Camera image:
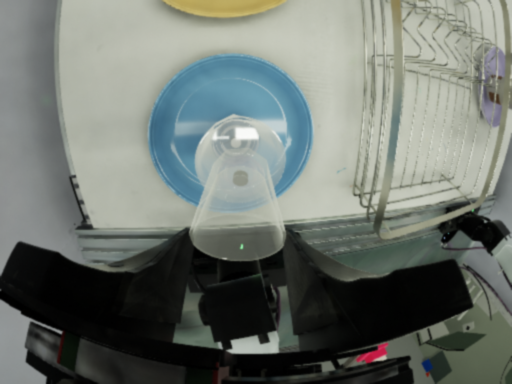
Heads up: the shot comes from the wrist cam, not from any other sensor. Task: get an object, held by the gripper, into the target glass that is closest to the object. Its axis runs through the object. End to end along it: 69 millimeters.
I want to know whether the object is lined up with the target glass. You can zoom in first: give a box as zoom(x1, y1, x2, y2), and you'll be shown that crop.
zoom(140, 60, 370, 290)
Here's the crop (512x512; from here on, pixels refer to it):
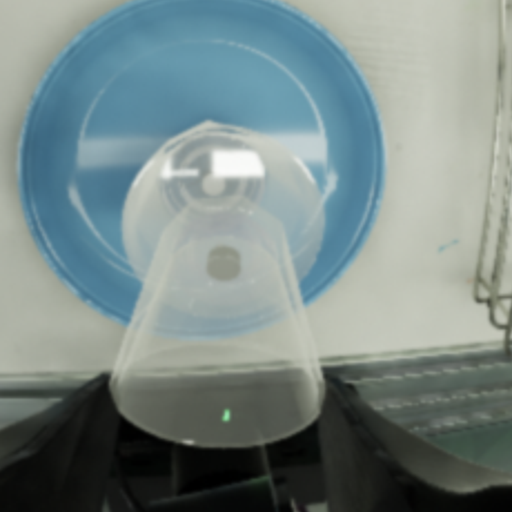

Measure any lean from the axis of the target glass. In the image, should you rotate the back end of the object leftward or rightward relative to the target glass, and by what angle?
Rightward, 11°
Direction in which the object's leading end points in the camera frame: [-0.01, -0.75, 0.67]
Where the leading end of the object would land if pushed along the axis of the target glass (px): (222, 231)
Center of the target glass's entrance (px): (224, 230)
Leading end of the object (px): (225, 242)
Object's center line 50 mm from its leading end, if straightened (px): (240, 308)
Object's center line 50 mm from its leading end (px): (219, 351)
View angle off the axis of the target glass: 22 degrees
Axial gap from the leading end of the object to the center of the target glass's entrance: 11 mm

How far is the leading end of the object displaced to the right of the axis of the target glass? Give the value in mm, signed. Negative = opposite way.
-1

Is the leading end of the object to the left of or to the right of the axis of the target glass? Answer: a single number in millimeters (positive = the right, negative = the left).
-1

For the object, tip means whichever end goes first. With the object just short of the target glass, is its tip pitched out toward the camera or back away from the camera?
Out toward the camera

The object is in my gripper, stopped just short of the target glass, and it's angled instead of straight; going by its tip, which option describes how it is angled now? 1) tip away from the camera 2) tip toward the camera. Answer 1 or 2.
2
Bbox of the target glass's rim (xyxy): [126, 134, 319, 314]
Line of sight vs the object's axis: 42 degrees
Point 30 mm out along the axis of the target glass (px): (232, 261)
